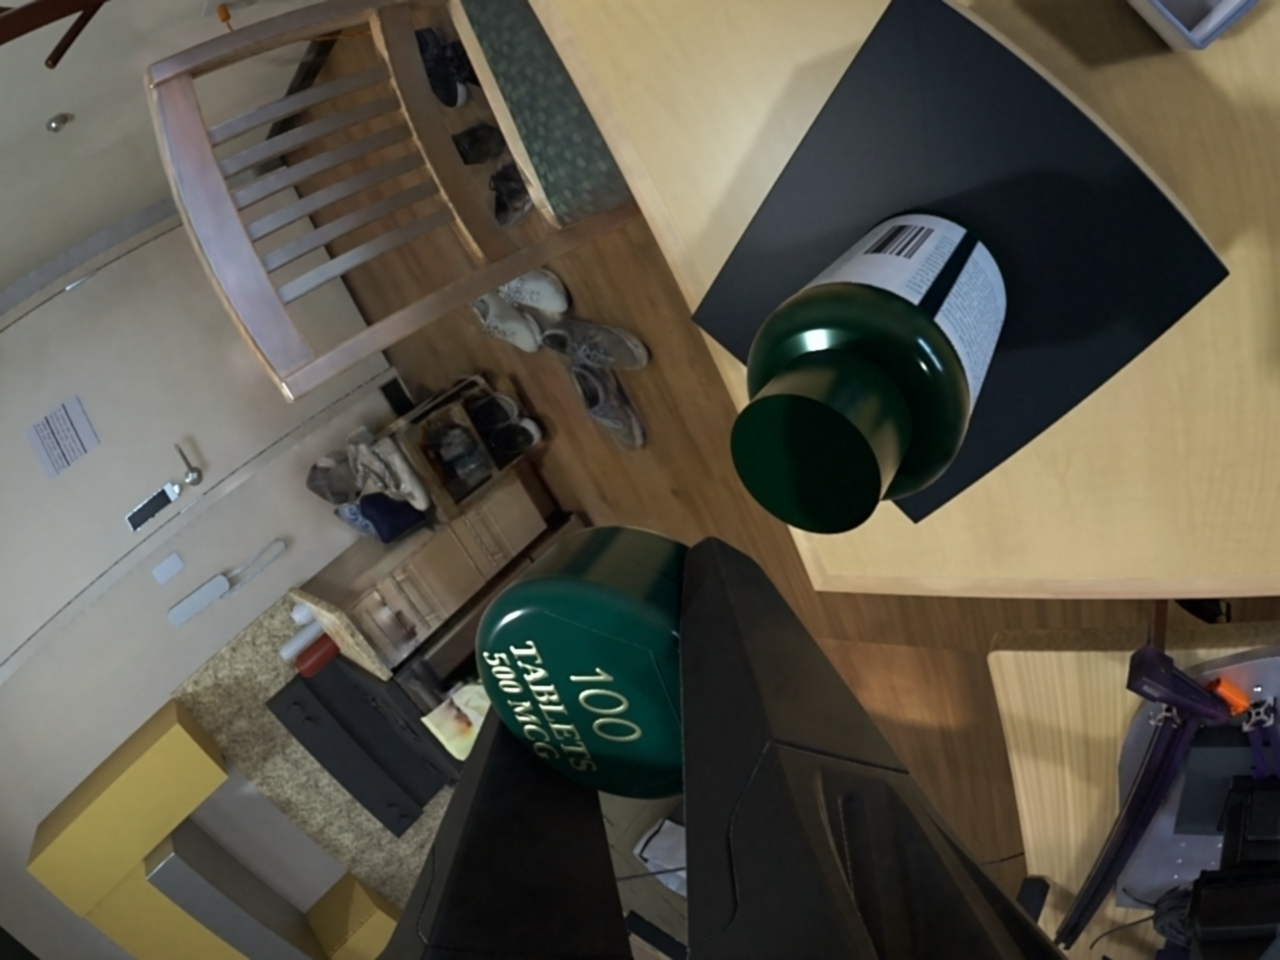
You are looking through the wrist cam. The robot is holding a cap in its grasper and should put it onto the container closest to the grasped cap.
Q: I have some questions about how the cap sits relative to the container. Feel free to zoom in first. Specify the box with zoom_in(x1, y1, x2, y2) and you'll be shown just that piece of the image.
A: zoom_in(490, 210, 1090, 810)
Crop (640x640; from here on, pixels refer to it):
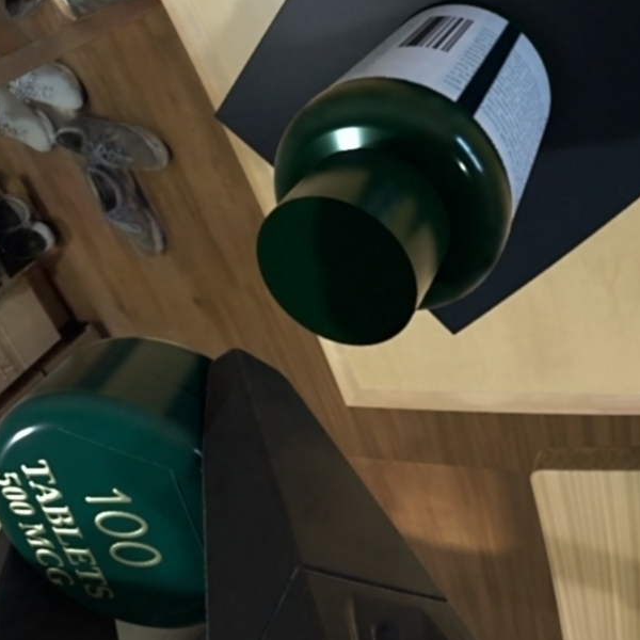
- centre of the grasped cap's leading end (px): [161, 454]
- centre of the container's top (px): [333, 275]
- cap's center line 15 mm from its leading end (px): [117, 519]
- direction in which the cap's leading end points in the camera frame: [0.38, -0.38, 0.84]
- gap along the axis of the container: 42 mm
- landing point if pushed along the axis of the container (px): [295, 292]

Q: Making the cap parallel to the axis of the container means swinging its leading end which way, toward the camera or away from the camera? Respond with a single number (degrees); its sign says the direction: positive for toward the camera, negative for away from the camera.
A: 21

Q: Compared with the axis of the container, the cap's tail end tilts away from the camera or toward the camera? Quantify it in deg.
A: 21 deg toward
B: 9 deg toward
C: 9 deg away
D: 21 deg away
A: A

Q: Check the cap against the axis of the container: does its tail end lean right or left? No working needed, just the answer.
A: right

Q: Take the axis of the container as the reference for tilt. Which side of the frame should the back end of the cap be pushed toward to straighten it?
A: Left

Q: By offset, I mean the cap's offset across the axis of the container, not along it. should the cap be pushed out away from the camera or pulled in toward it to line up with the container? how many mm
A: pulled in toward the camera, 9 mm

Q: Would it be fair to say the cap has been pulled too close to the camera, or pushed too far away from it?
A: pushed
